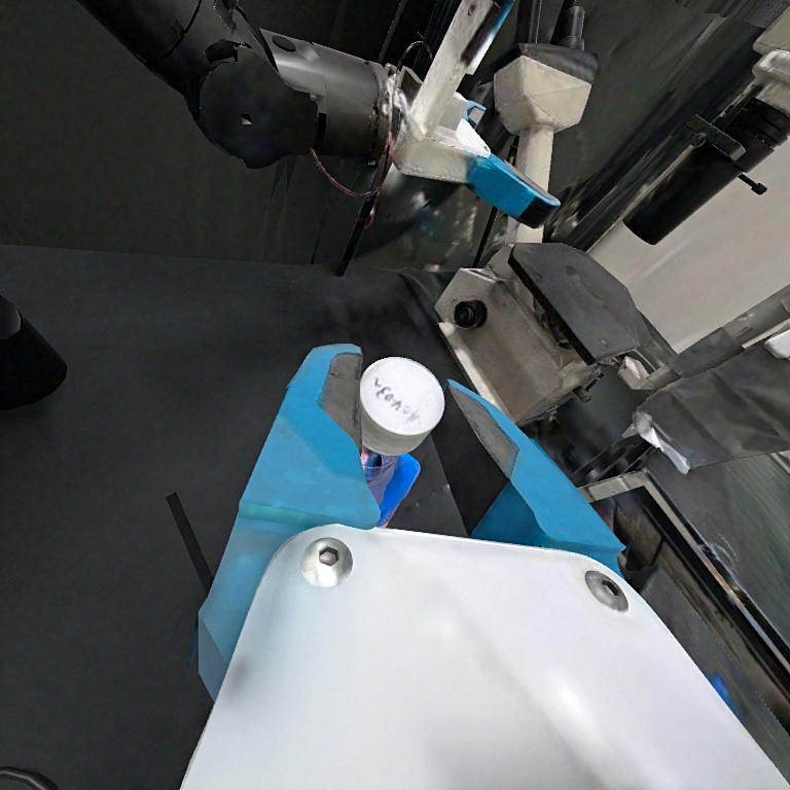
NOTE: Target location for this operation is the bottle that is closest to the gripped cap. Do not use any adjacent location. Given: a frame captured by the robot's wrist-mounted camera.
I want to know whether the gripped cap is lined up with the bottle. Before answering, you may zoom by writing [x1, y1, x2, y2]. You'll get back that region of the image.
[310, 350, 460, 500]
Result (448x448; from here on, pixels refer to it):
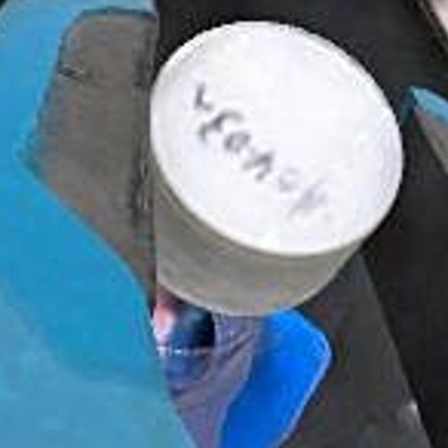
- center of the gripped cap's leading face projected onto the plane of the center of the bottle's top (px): (208, 236)
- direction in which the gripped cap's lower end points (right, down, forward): [-0.28, 0.47, 0.84]
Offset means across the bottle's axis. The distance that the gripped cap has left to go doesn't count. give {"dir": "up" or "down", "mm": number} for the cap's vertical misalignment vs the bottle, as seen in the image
{"dir": "up", "mm": 6}
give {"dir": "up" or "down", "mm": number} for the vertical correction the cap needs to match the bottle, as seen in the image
{"dir": "down", "mm": 6}
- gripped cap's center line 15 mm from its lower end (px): (264, 156)
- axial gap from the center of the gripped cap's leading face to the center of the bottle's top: 16 mm
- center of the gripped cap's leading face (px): (238, 197)
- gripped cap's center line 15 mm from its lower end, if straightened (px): (271, 153)
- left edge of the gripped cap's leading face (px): (116, 179)
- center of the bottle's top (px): (186, 264)
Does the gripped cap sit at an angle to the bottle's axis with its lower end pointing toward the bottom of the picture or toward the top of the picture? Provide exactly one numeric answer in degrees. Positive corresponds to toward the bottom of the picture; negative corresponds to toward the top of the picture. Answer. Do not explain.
-3
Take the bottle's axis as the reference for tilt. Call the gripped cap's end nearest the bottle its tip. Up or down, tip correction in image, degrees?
Down 3°
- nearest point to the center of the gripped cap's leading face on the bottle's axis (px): (214, 226)
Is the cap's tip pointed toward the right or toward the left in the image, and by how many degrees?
Toward the right, 5°
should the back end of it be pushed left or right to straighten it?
right
